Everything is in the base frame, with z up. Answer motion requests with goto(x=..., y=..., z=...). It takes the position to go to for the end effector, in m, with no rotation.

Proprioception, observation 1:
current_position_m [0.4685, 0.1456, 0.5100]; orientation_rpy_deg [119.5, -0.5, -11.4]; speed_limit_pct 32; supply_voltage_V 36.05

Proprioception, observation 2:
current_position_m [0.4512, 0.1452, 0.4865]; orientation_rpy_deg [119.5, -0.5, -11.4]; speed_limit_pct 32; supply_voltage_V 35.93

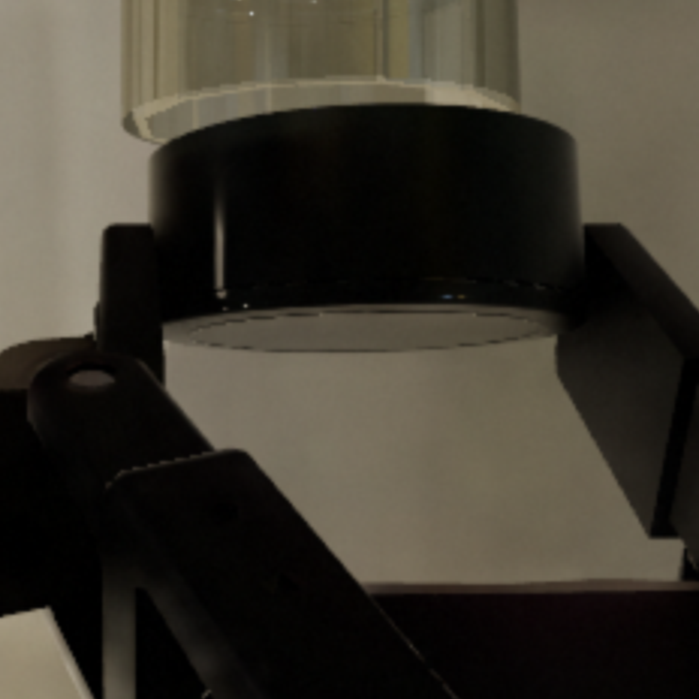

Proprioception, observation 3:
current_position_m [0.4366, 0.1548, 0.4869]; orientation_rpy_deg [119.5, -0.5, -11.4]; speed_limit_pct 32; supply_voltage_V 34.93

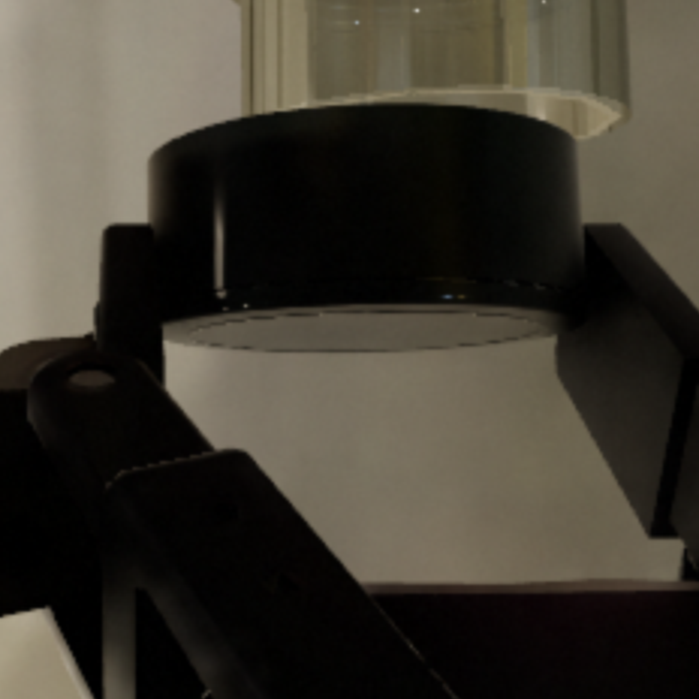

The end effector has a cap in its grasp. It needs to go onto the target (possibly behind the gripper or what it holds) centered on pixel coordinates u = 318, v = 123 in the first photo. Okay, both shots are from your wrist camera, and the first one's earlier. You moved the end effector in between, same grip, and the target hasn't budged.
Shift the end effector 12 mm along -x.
goto(x=0.4246, y=0.1548, z=0.4869)

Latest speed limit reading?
32%
